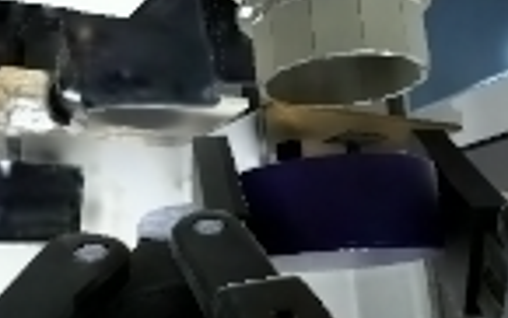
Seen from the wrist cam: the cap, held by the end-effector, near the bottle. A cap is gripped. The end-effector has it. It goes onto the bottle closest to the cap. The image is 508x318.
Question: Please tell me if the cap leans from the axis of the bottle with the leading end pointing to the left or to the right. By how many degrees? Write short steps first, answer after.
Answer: Leading end at (327, 175)
10 mm back along its center line: (332, 225)
If it were straight, that would be at (332, 225)
The difference has a component of 0.2 px to the left
At about 5.23 px/mm, that's 0.2 / 5.23 = 0.0 mm
Its tail end leans asin(0.0 / 10) = 0° that way
So: 0°

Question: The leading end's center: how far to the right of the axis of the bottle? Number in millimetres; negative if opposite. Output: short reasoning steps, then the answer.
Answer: Leading end at (327, 175), bottle at (342, 82)
Gap along the axis ≈ 19.1 mm
Pushed straight on, it lands at (317, 84)
Its miss has a component of 25.6 px to the left
Scale that way ≈ 4.94 px/mm
Offset = 25.6 / 4.94 = 5.2 mm
So: -5.2

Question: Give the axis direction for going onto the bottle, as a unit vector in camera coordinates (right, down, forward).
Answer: [-0.04, -0.94, 0.34]

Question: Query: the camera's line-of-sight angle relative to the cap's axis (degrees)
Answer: 78°

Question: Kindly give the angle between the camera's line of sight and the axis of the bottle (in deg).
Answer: 72°

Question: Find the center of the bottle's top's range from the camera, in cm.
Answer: 16.6 cm

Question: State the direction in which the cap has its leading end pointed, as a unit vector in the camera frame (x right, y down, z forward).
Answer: [-0.04, -0.94, 0.33]
